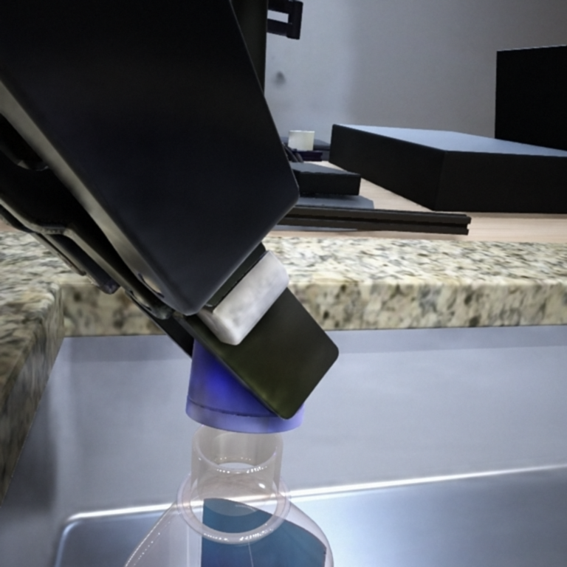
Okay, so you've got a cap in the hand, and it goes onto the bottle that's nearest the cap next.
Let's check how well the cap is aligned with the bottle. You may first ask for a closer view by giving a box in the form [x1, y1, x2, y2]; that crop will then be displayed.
[110, 310, 310, 510]
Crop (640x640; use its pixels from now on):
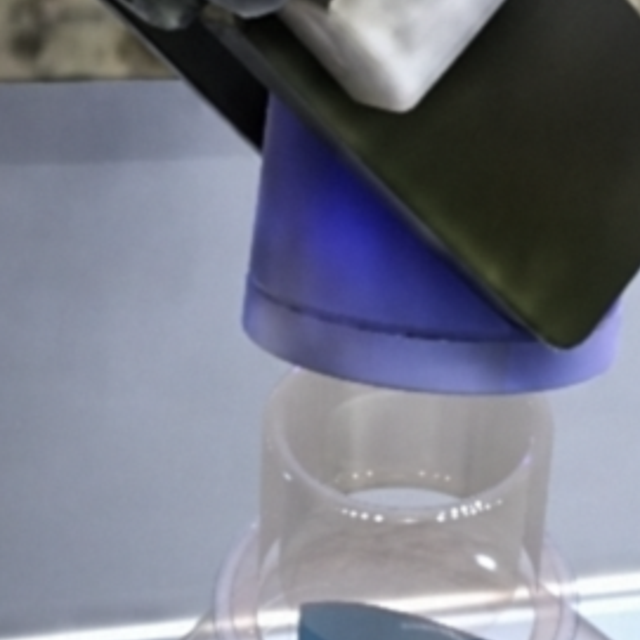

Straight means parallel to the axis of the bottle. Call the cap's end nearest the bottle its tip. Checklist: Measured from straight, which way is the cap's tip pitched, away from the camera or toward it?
The tip is pitched 20.3° toward the camera.

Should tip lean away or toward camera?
away

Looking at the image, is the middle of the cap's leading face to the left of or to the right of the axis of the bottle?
right

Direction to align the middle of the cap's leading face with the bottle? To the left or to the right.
left

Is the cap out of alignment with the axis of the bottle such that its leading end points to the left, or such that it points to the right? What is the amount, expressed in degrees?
2.2 degrees left

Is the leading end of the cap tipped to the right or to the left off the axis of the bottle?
left

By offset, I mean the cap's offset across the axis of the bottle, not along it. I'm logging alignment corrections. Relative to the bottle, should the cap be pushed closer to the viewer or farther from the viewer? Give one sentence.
It should be pushed farther from the viewer.

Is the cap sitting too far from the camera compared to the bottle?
No
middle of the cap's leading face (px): (430, 336)
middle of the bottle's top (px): (409, 418)
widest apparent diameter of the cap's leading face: 377 px
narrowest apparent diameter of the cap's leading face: 105 px
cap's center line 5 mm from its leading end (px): (436, 275)
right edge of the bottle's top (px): (554, 425)
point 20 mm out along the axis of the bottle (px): (422, 220)
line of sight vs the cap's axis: 74.4 degrees
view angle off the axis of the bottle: 51.3 degrees
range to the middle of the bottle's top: 14.7 cm
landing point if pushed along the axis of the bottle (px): (422, 450)
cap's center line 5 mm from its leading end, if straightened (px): (434, 284)
